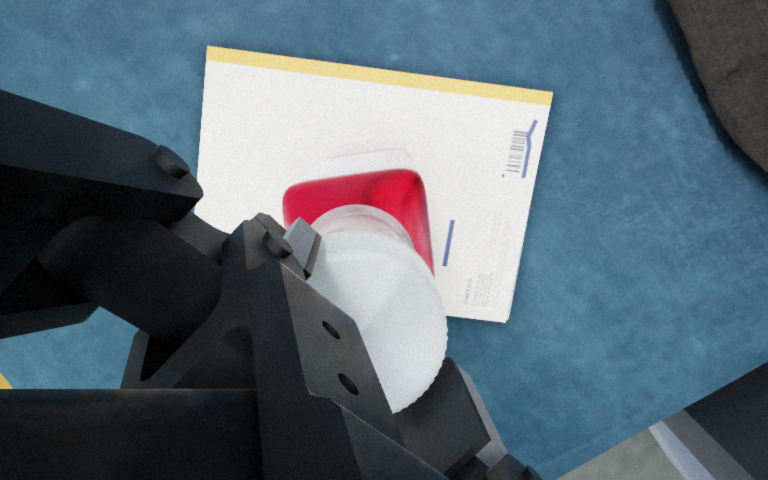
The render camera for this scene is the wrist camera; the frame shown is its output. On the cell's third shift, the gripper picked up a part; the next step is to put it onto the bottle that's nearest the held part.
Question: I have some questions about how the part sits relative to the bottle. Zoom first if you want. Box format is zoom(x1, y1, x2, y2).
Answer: zoom(210, 140, 530, 460)
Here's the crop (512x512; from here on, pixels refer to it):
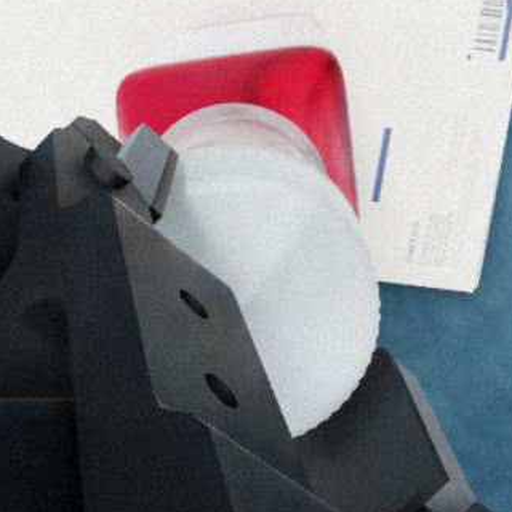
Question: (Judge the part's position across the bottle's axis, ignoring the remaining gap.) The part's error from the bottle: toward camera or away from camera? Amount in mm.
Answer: Toward camera, 2.6 mm.
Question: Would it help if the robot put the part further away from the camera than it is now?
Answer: Yes
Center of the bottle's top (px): (230, 227)
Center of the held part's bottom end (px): (237, 271)
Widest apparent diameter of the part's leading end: 261 px
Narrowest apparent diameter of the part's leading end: 248 px
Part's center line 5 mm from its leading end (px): (236, 283)
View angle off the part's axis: 21°
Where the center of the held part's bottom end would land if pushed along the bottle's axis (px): (244, 215)
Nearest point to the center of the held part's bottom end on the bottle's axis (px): (220, 285)
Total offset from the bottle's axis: 3.5 mm
